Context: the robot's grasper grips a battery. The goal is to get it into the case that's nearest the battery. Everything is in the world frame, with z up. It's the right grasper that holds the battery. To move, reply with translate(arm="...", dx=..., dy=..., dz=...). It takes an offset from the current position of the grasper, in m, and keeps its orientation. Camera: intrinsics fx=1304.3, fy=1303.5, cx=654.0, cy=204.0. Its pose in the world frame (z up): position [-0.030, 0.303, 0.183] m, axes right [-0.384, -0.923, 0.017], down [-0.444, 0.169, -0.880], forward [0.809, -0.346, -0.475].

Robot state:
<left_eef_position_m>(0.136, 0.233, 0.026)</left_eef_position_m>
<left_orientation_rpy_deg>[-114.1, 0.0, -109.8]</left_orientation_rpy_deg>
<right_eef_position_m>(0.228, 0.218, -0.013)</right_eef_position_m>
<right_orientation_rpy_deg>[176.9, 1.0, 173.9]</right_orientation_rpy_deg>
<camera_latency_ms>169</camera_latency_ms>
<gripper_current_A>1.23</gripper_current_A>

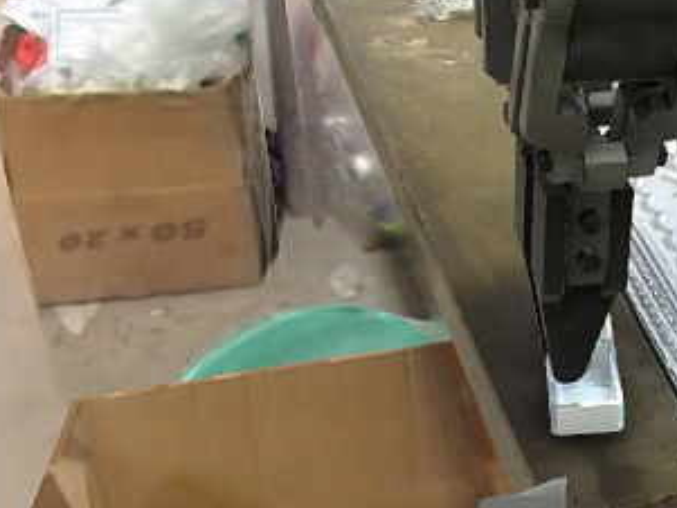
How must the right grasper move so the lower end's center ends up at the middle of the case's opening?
translate(arm="right", dx=0.000, dy=-0.004, dz=-0.003)
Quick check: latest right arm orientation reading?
[176.9, 1.0, 173.9]
